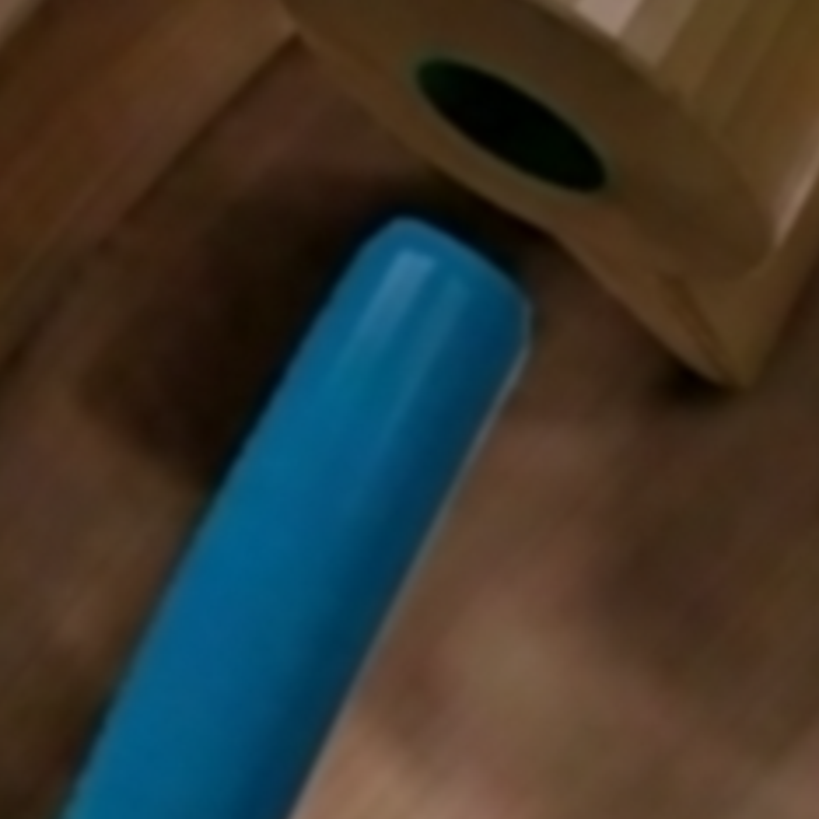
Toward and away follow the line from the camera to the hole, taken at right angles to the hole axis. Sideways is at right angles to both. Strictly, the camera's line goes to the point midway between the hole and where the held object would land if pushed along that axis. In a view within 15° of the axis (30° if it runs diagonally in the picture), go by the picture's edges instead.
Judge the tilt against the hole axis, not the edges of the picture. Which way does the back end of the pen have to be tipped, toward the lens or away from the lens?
Away from the lens
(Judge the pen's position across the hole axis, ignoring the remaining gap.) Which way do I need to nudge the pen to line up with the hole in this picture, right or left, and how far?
Left, 2 mm
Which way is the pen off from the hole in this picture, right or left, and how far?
Right, 2 mm
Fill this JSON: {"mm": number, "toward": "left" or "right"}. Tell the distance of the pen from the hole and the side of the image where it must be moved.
{"mm": 2, "toward": "left"}
